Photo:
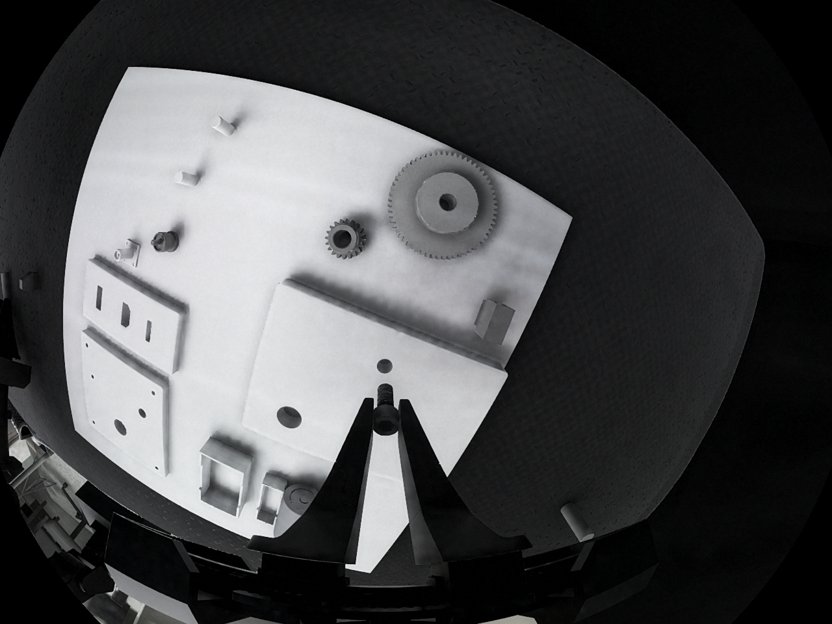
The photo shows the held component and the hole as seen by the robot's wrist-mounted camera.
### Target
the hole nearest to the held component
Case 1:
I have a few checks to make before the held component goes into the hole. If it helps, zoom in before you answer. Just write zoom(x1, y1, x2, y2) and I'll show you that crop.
zoom(320, 350, 420, 450)
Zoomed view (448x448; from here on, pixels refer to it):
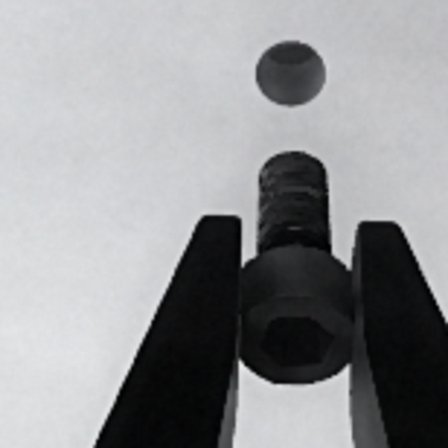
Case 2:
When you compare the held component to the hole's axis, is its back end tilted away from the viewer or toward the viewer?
Away
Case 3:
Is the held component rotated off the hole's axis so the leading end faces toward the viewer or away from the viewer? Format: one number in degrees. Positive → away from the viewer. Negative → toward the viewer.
-8
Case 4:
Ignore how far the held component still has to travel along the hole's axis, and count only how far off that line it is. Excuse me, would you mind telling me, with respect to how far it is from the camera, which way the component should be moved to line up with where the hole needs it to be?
Nearer the camera
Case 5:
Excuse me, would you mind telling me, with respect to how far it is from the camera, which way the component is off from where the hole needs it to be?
Too far from the camera
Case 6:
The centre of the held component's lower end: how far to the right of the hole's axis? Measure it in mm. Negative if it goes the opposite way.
0.0
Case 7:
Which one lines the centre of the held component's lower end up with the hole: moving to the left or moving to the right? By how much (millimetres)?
0.0 mm
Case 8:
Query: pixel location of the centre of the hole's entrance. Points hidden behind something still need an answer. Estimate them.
(291, 74)
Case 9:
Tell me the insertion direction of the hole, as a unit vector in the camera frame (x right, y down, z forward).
[-0.10, -0.22, 0.97]
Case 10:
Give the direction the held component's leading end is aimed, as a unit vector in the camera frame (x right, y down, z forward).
[-0.10, -0.36, 0.93]
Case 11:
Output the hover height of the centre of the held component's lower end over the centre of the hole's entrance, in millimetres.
24.6
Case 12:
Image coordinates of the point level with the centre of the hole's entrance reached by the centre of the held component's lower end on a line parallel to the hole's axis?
(291, 90)
